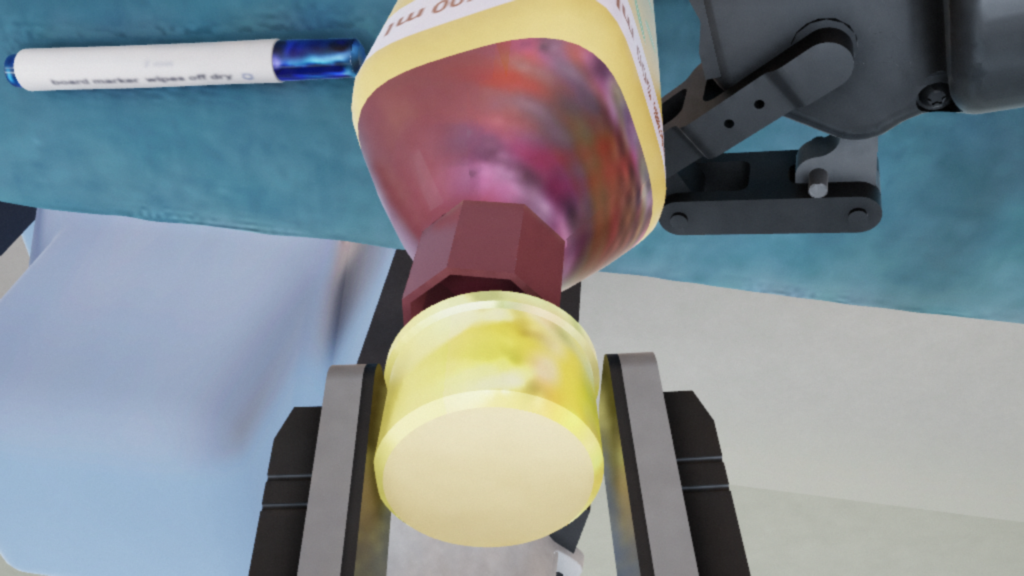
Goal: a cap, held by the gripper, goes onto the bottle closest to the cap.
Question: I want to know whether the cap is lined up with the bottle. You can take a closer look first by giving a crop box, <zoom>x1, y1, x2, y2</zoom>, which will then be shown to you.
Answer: <zoom>280, 130, 720, 570</zoom>
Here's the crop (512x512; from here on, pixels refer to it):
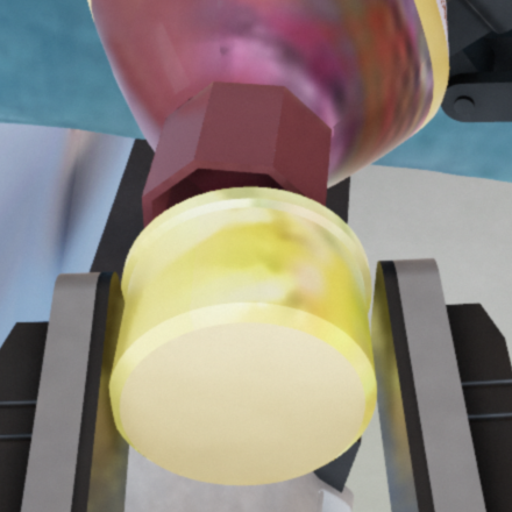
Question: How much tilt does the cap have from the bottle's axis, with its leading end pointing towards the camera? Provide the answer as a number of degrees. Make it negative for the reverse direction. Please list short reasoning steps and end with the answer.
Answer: If it were straight, the cap would be seen about 46° from end-on
It's seen about 40° from end-on
Its rear end leans 46 - 40 = 6° towards the camera, so its leading end points away from the camera
Answer: -6
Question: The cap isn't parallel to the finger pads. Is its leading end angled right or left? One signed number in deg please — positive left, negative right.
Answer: 0
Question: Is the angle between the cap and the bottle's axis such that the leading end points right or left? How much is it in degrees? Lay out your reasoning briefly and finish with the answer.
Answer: Leading end at [247, 283]
20 mm back along its center line: [247, 393]
If it were straight, that would be at [227, 403]
The difference has a component of 18.1 px right
At about 8.41 px/mm, that's 18.1 / 8.41 = 2.2 mm
Its rear end leans asin(2.2 / 20) = 6° that way, so its leading end points left
Answer: Left, 6°
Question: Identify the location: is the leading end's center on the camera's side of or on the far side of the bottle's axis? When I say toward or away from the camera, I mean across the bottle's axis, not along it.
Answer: Camera's side
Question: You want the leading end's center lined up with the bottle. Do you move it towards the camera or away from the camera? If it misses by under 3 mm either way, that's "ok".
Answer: ok
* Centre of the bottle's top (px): [232, 233]
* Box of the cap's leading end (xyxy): [124, 184, 369, 370]
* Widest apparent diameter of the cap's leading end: 246 px
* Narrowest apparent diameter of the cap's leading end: 185 px
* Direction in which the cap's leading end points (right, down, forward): [-0.02, -0.56, 0.83]
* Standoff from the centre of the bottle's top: 9.9 mm
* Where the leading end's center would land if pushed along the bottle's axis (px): [255, 234]
